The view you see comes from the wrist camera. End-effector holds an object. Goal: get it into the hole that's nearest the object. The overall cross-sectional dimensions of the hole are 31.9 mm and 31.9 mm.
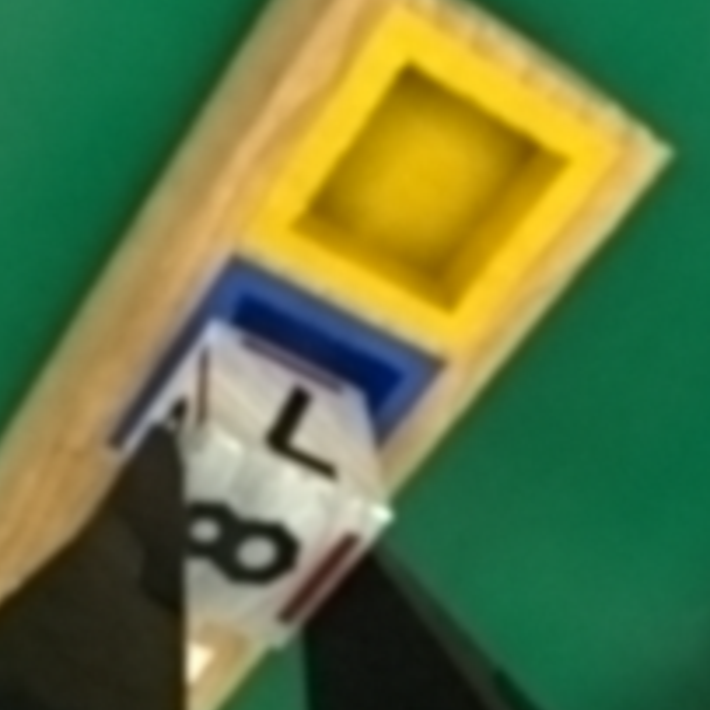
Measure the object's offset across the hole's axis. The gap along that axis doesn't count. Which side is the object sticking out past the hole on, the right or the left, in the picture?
left

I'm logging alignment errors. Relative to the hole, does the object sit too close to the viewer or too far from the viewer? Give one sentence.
It sits too far from the viewer.
